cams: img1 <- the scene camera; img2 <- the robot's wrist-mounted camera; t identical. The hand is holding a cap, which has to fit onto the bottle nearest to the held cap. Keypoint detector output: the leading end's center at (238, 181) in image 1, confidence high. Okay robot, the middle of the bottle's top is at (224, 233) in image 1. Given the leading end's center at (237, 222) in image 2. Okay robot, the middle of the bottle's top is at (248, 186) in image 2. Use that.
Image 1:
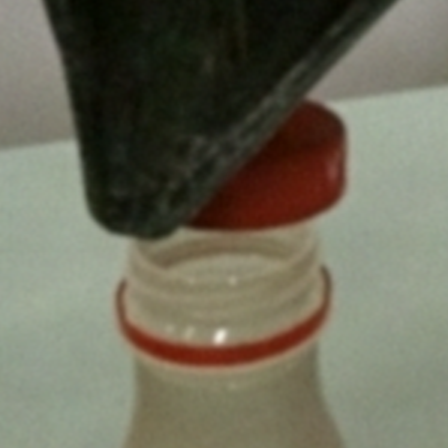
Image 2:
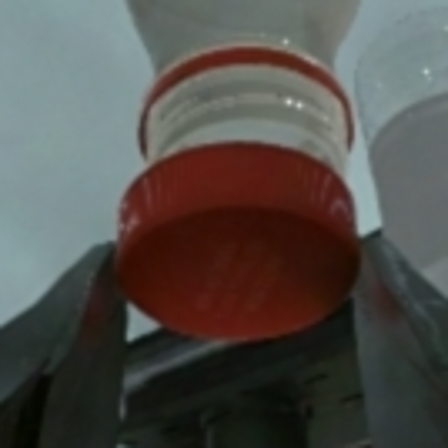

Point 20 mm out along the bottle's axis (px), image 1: (221, 131)
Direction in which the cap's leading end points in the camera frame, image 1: [-0.05, 0.95, 0.32]
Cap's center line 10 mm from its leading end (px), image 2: (238, 271)
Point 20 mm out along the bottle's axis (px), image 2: (251, 281)
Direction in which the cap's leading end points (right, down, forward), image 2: [-0.03, -0.76, 0.65]
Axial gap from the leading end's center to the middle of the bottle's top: 9.6 mm
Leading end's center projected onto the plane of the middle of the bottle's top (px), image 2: (236, 178)
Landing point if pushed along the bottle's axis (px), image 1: (239, 228)

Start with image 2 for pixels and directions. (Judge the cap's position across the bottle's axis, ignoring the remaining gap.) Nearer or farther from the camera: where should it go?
farther

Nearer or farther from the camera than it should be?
nearer

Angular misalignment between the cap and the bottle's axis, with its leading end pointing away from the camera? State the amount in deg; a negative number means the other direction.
1
